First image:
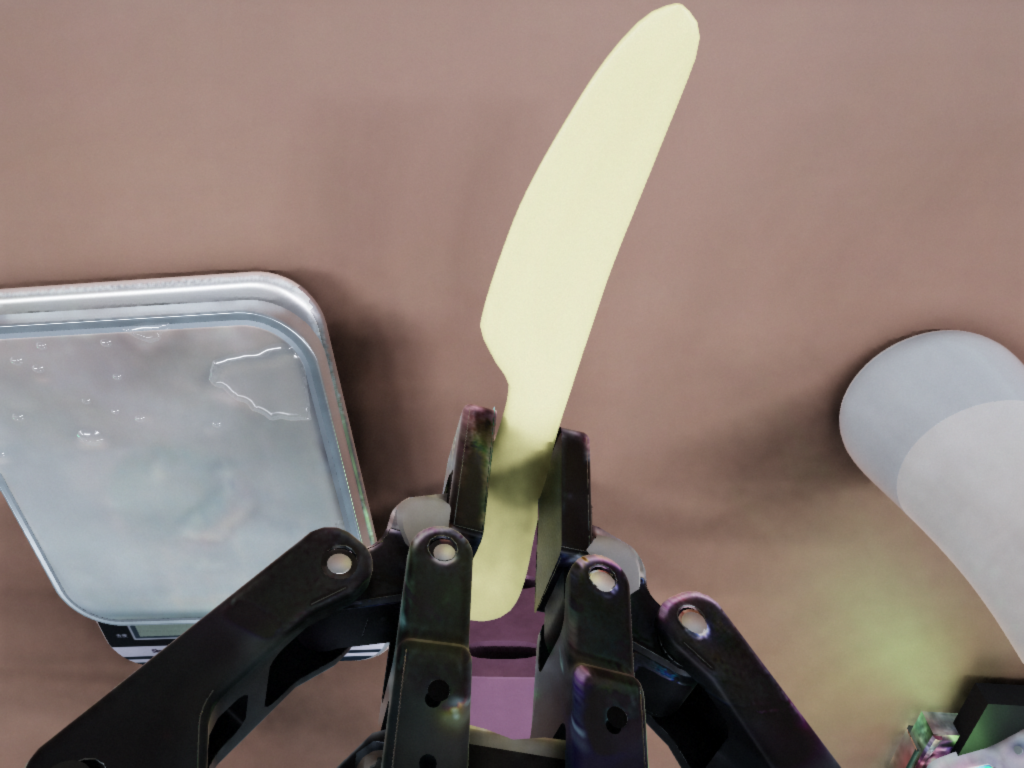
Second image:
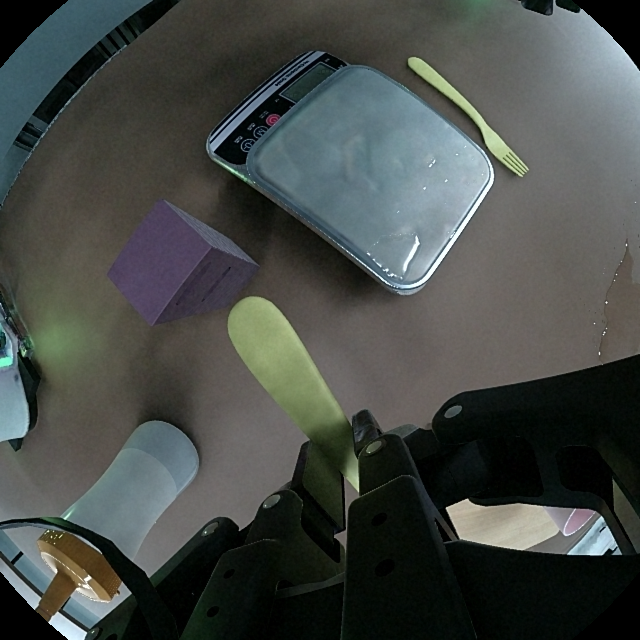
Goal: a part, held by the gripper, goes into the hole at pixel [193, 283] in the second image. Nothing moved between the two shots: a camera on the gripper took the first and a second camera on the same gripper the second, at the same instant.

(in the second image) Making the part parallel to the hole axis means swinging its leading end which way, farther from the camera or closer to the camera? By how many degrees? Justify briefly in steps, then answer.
If it were straight, the part would be seen about 81° from end-on
It's seen about 75° from end-on
Its tail end leans 81 - 75 = 6° closer to the camera, so its leading end points farther from the camera
Answer: Closer, 6°

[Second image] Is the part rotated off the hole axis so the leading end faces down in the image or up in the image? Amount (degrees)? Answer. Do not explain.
Up, 14°

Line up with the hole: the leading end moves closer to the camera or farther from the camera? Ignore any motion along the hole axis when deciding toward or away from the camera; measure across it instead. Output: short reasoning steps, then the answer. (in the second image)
The second image: leading end at (239, 301), hole at (193, 283)
The first image: leading end at (472, 617), hole at (503, 649)
Let g be the gap along the axis, d the offset away from the second image's camera, and s the offset downward in the second image
s ≈ -7.5 mm
In the second image it looks 17.6 mm out along the axis: 0.95 g + 0.31 d + 0.01 s = 17.6
In the first image it looks 9.4 mm out along the axis: 0.64 g + 0.74 d - 0.21 s = 9.4
Solving: g = 21.1 mm, d = -7.7 mm
Answer: Farther

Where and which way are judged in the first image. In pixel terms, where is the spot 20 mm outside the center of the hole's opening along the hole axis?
(502, 605)

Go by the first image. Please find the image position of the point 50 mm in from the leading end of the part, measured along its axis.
(505, 511)

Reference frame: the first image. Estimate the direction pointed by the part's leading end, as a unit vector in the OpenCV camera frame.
[-0.21, 0.75, 0.63]

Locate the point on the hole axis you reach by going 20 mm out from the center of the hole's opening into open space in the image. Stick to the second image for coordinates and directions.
(226, 315)

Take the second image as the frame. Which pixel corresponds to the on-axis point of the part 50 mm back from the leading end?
(313, 410)

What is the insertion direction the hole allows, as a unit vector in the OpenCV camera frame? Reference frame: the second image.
[-0.73, -0.67, -0.10]

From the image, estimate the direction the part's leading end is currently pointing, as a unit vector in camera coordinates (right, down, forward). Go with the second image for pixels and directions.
[-0.57, -0.82, 0.05]

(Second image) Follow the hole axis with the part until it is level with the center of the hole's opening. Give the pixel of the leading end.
(201, 266)

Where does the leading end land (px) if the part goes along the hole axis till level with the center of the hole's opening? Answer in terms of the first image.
(474, 663)

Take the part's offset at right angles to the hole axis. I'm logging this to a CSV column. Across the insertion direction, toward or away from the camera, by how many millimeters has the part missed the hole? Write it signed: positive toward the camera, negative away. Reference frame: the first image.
5.0

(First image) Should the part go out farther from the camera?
Yes
